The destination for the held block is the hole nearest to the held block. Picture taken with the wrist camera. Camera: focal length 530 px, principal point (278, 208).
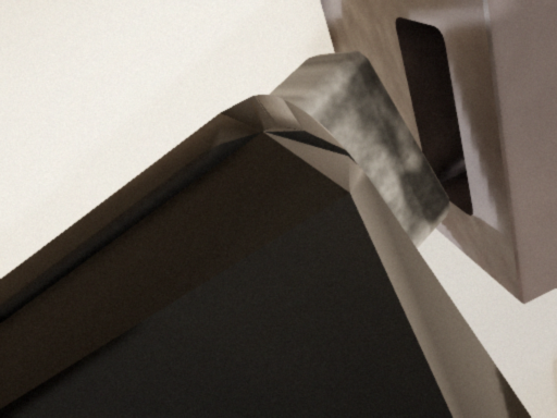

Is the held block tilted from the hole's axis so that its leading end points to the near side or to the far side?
far side
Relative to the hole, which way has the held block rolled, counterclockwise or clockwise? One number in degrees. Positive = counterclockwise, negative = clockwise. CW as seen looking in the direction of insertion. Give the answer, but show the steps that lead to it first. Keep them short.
Across its leading end, its midline runs from (338, 48) to (429, 198)
Matched to the hole, that would run from (346, 48) to (422, 196)
So it's rolled about 7° counterclockwise
Final answer: 7
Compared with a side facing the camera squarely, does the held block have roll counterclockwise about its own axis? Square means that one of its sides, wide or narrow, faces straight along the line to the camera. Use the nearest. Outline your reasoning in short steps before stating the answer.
Across its leading end, its midline runs from (338, 48) to (429, 198)
Square to the camera, that would run from (318, 62) to (458, 197)
So it's rolled about 30° clockwise
Final answer: no
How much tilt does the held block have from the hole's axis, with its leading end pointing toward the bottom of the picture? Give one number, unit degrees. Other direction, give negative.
-19
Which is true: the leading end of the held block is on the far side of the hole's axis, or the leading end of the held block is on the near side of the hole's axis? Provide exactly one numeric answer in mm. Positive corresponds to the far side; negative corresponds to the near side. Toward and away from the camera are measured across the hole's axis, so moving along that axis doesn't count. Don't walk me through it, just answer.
-0.3
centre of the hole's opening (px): (435, 120)
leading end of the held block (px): (387, 129)
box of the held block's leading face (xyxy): [315, 45, 458, 205]
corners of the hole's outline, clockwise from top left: (393, 15), (442, 28), (474, 219), (429, 185)
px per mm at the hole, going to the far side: 1.8
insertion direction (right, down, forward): [0.90, -0.42, 0.09]
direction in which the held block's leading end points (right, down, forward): [0.69, -0.69, 0.22]
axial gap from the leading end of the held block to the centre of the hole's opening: 11.5 mm
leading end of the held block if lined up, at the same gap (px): (392, 140)
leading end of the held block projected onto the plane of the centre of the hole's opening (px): (431, 110)
